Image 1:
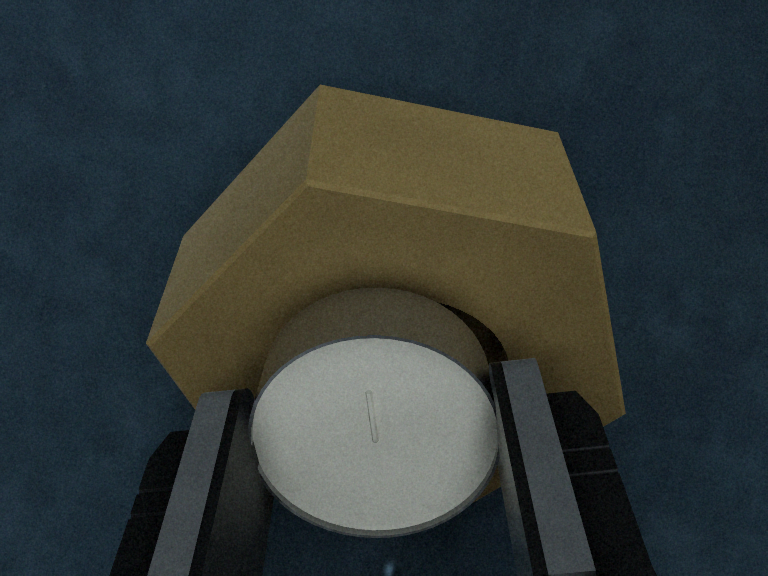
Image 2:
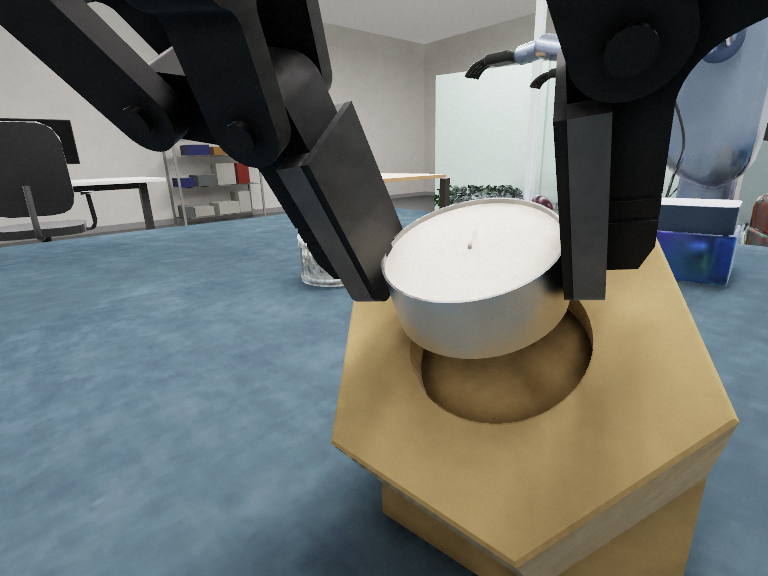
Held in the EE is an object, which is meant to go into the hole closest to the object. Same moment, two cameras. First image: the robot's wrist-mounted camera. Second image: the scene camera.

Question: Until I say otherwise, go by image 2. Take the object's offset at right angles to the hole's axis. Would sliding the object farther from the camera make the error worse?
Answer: Yes

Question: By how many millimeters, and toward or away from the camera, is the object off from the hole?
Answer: 7 mm away from the camera.

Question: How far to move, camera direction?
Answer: 7 mm toward the camera.

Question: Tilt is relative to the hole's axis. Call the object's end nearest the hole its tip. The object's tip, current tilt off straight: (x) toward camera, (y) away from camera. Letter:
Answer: x

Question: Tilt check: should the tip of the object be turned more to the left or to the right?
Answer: right

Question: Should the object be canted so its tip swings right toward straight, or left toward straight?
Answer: Right

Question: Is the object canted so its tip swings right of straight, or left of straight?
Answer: Left
